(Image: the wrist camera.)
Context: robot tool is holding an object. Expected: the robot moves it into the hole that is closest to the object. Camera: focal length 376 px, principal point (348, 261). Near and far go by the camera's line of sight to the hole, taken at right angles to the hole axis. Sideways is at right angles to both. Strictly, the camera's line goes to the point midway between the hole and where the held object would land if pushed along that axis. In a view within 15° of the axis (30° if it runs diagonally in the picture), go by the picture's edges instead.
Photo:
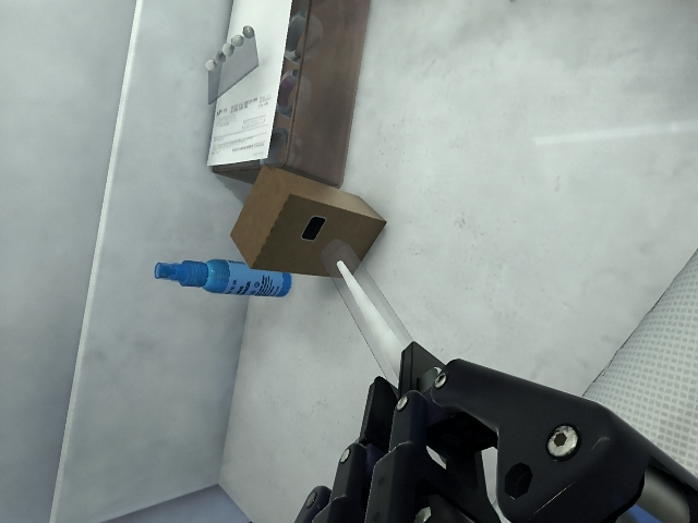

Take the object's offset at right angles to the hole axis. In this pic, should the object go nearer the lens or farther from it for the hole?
Farther
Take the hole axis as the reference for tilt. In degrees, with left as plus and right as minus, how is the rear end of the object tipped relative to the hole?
+6.1°
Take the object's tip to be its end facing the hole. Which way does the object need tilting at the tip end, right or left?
Left
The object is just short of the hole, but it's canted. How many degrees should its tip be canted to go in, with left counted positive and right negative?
+6.1°
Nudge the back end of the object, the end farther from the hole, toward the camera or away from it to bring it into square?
Away from it
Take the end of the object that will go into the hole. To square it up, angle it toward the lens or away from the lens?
Toward the lens
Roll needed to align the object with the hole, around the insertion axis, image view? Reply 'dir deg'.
ccw 9.5
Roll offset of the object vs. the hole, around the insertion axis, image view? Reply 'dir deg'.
cw 9.5
